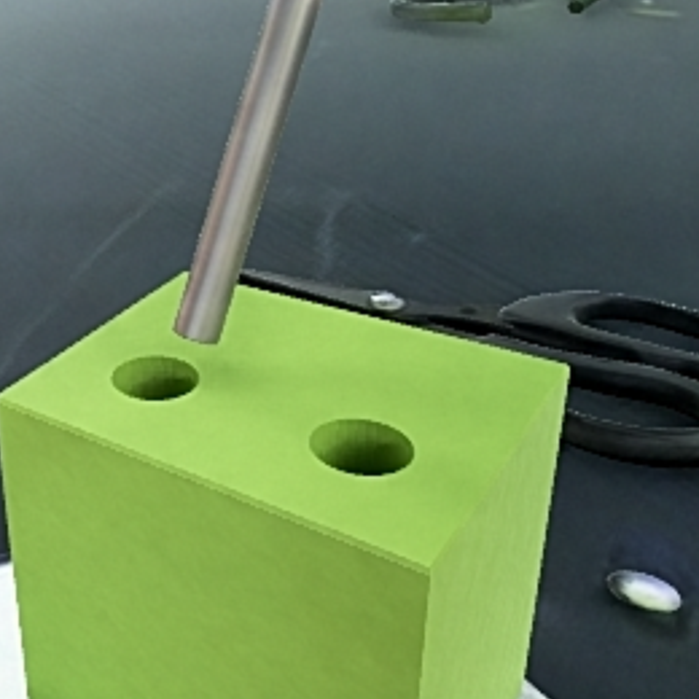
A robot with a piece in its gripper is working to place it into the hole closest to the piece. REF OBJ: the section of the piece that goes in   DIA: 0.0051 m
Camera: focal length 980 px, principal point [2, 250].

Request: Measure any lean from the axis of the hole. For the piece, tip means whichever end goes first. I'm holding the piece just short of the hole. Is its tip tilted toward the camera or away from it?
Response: Toward the camera.
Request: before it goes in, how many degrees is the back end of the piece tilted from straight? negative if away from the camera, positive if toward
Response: -16.4°
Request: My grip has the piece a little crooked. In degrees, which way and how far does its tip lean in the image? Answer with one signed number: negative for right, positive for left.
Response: 17.7°
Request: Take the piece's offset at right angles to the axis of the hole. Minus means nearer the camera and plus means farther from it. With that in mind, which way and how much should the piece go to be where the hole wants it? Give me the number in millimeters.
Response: -3.1 mm
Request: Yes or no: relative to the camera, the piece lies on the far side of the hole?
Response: Yes
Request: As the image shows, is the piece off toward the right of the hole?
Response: Yes
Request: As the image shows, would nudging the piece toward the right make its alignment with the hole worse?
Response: Yes
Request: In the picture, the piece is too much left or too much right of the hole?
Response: Too much right
